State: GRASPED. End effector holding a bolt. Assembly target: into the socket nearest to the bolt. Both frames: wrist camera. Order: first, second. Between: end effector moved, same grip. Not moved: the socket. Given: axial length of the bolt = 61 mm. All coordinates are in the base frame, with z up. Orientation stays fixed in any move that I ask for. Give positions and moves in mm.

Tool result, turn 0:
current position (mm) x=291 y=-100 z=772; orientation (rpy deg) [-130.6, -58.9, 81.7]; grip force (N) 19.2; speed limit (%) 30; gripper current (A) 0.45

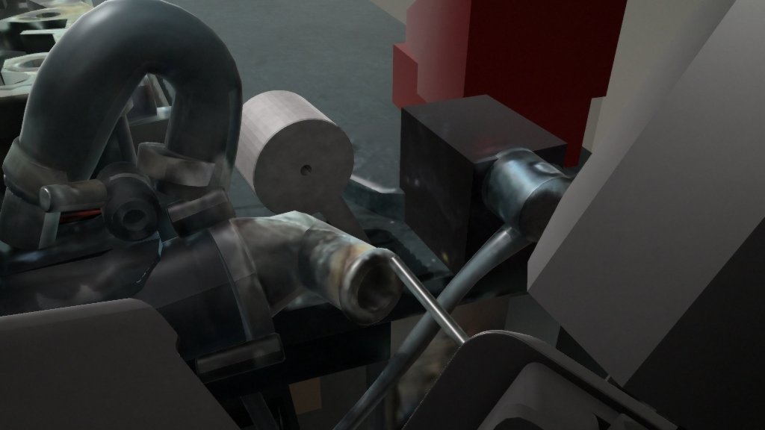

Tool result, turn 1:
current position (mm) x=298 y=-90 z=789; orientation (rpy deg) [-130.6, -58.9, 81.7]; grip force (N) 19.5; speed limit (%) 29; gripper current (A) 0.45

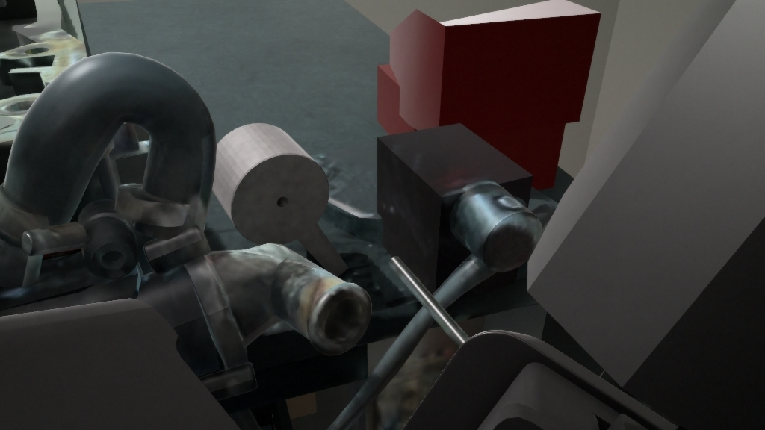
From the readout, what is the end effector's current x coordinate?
298

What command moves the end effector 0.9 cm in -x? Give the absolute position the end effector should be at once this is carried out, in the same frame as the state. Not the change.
x=289 y=-90 z=789
